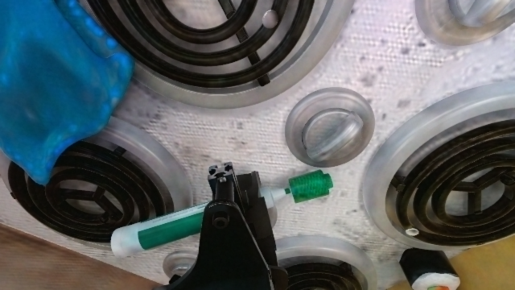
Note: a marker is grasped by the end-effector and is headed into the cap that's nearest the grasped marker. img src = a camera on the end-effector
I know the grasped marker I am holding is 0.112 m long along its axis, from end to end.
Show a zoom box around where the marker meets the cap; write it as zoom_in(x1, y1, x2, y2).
zoom_in(230, 130, 330, 230)
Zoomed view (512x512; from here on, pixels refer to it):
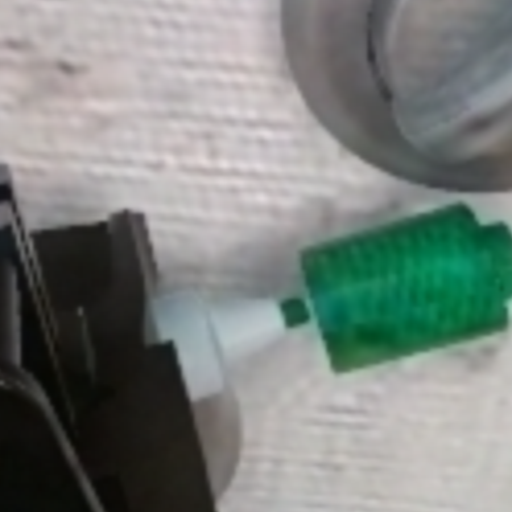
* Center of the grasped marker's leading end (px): (306, 308)
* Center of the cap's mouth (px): (314, 311)
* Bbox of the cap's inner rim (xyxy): [299, 260, 330, 364]
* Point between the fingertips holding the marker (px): (63, 346)
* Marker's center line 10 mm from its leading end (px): (233, 331)
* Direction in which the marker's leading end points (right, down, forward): [0.96, -0.27, 0.10]
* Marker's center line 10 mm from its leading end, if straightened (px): (232, 329)
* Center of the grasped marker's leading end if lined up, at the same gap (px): (307, 313)
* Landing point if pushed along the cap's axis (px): (313, 306)
